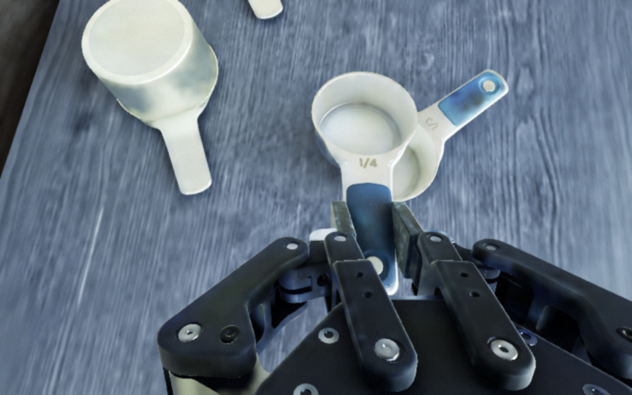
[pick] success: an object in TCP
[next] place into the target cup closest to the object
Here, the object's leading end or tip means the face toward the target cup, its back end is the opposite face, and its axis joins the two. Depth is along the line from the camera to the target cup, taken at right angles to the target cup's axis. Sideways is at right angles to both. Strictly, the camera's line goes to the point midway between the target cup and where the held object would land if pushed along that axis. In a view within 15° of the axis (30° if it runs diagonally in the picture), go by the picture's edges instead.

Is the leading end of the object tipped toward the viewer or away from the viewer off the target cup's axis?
toward
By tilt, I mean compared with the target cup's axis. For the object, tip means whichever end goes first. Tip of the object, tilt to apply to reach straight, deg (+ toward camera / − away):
-10.3°
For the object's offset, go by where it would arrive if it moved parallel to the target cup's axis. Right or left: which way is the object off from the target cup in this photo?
It's off to the left.
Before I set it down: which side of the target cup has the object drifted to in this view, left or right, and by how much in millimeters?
Left, 24.4 millimeters
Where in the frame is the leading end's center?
(358, 136)
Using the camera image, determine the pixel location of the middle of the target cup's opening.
(390, 155)
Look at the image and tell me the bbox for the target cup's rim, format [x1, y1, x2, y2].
[345, 113, 436, 199]
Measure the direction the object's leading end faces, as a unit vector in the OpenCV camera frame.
[-0.02, 0.41, 0.91]
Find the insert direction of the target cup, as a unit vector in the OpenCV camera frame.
[0.00, 0.23, 0.97]
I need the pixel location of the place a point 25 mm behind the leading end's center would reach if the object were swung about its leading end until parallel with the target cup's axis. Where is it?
(363, 118)
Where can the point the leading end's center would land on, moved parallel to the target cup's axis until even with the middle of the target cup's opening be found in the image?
(355, 147)
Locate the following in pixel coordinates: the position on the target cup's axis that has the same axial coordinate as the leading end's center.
(397, 144)
